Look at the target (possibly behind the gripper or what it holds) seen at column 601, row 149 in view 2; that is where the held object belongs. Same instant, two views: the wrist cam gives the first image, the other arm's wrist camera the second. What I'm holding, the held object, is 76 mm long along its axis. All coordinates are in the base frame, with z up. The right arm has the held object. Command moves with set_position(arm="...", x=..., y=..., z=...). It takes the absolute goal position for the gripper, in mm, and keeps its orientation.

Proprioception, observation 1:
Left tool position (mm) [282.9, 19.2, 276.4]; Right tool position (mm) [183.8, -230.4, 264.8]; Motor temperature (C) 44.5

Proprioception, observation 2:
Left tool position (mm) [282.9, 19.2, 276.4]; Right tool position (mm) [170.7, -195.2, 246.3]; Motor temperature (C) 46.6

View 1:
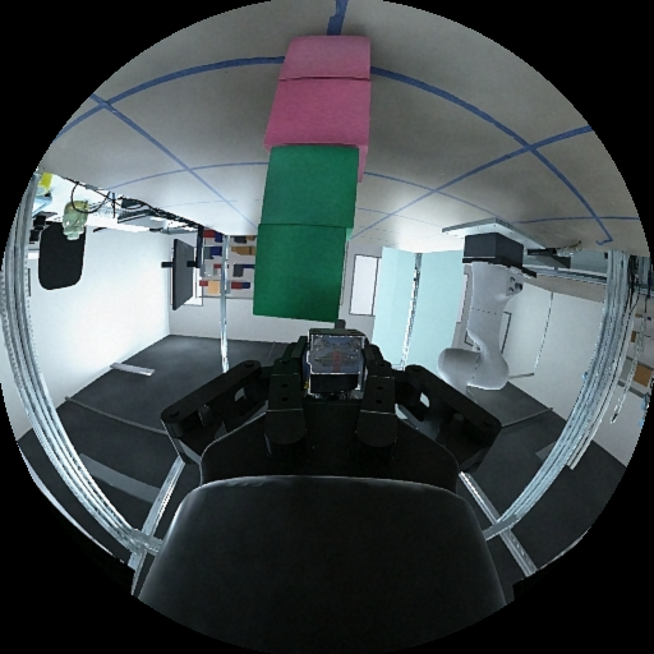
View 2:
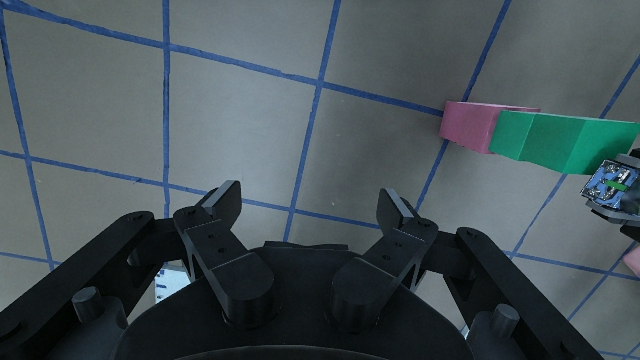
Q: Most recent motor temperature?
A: 46.6 C
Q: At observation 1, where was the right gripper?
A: [183.8, -230.4, 264.8]
